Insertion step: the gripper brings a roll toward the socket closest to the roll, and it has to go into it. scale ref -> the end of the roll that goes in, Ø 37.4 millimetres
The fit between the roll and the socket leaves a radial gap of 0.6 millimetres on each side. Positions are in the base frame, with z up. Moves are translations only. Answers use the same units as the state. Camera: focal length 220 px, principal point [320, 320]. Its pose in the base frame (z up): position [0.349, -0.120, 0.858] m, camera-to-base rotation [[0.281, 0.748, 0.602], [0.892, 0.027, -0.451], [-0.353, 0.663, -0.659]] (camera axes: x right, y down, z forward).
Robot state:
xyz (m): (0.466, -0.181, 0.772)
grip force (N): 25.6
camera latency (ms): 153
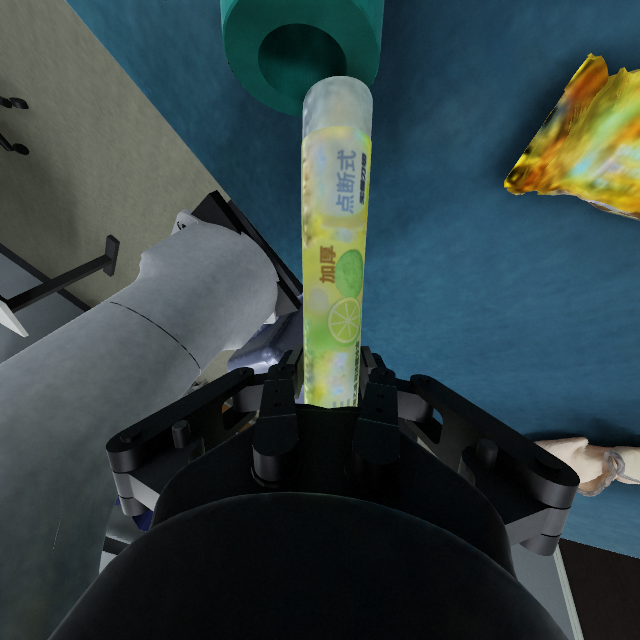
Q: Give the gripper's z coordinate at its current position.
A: 0.772
